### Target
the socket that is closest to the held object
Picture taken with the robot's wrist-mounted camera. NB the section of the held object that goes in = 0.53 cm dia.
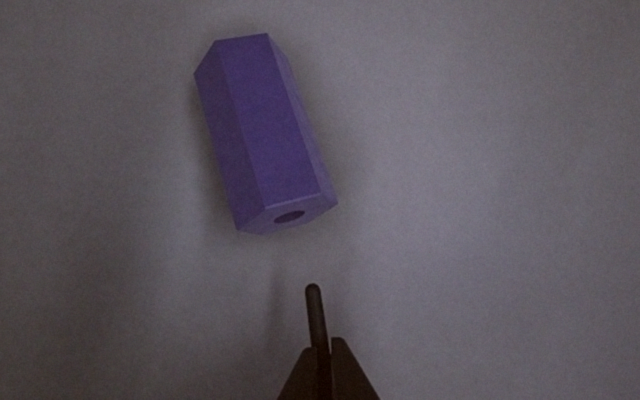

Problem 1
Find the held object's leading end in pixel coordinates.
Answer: (311, 283)
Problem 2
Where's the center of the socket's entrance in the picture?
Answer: (289, 217)
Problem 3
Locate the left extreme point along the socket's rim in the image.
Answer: (273, 222)
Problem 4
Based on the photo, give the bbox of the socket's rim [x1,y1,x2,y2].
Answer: [273, 210, 305, 223]
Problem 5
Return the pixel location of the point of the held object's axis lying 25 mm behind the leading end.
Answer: (324, 375)
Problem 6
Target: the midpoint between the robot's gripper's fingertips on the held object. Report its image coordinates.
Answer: (324, 360)
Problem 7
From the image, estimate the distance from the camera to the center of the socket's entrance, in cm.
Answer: 10.5 cm
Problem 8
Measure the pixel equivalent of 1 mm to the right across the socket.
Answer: 4.0
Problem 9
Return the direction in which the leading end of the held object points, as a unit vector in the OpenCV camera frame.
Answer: [-0.13, -0.99, -0.09]
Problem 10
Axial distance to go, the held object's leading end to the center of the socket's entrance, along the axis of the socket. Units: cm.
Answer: 1.67 cm
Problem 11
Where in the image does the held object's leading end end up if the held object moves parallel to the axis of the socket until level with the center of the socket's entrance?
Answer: (292, 223)
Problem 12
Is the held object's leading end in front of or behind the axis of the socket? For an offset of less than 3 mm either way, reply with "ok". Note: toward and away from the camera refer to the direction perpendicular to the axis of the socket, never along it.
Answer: behind
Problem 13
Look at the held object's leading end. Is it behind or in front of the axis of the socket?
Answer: behind
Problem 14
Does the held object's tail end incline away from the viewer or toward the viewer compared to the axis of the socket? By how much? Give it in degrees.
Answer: away, 22°
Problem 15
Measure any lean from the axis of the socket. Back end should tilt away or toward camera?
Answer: toward
